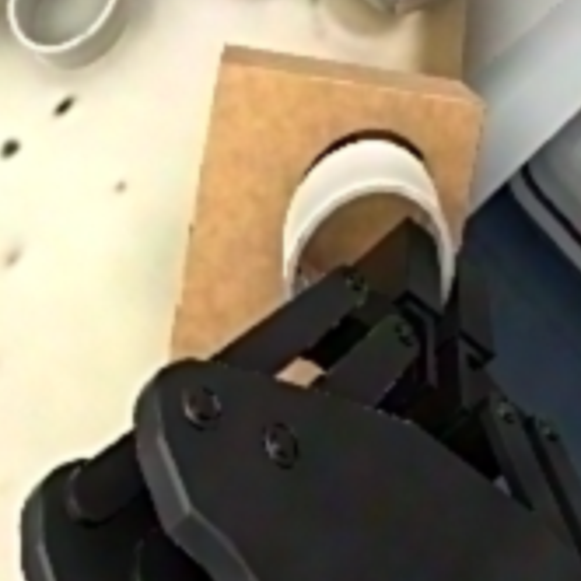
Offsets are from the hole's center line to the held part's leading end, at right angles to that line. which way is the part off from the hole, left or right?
left
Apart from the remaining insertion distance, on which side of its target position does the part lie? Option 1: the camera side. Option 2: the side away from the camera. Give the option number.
1
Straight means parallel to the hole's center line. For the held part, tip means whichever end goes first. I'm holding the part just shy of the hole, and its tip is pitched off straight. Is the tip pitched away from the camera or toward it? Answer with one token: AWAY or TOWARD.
TOWARD
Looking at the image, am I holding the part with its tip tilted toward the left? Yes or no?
No
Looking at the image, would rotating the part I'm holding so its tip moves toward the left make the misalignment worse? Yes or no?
No
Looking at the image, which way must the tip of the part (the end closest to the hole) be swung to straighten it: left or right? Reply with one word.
left
